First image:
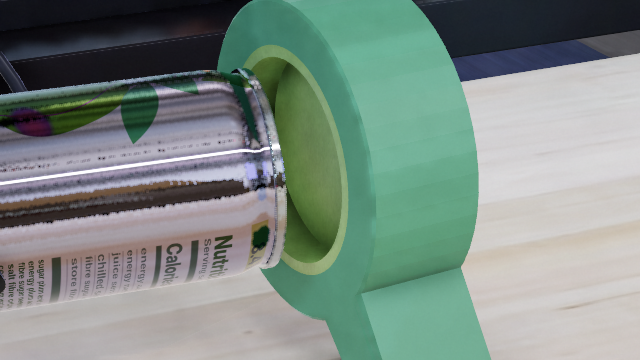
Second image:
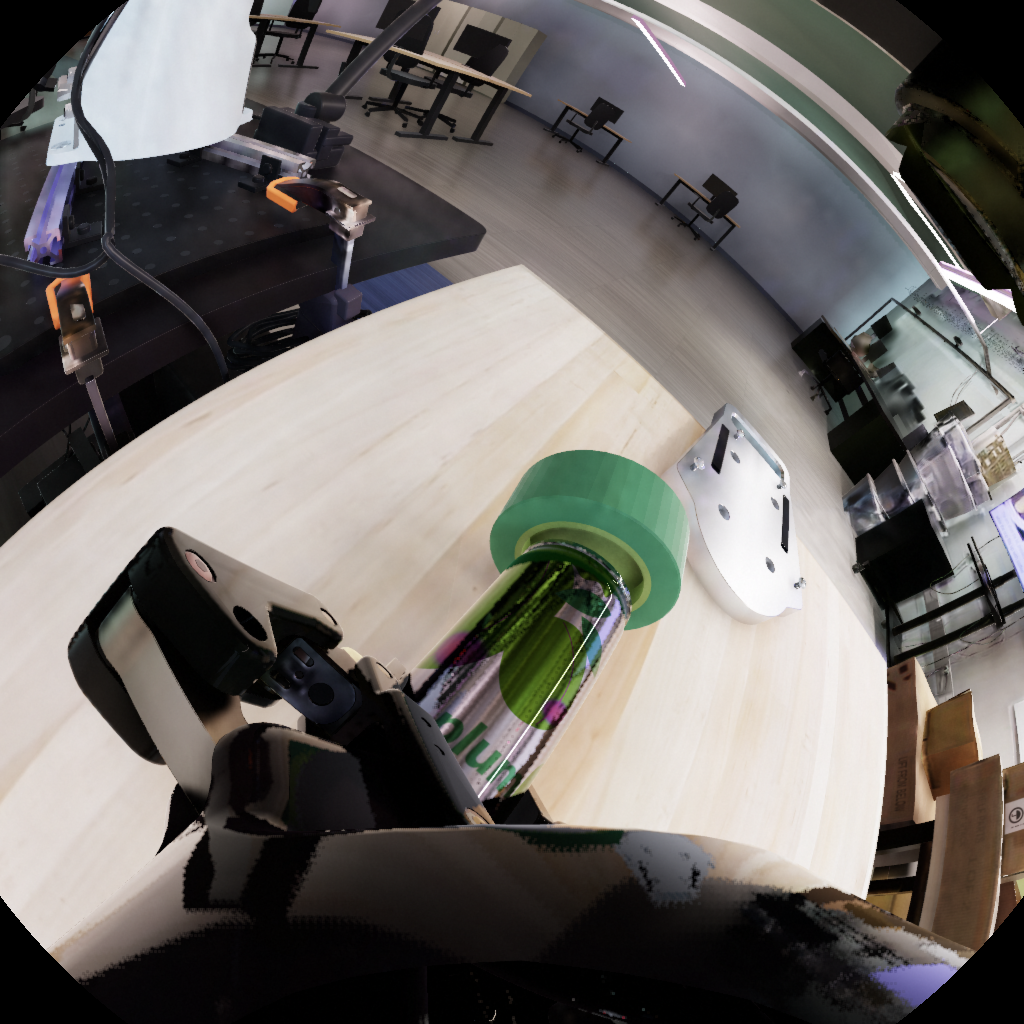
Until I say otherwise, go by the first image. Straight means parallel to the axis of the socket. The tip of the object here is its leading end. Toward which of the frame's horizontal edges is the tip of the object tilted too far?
Toward the bottom edge

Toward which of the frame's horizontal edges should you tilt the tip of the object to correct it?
Toward the top edge

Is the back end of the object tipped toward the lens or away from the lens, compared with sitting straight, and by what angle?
Away from the lens, 11°

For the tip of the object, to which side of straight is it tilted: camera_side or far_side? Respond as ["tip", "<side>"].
["tip", "camera_side"]
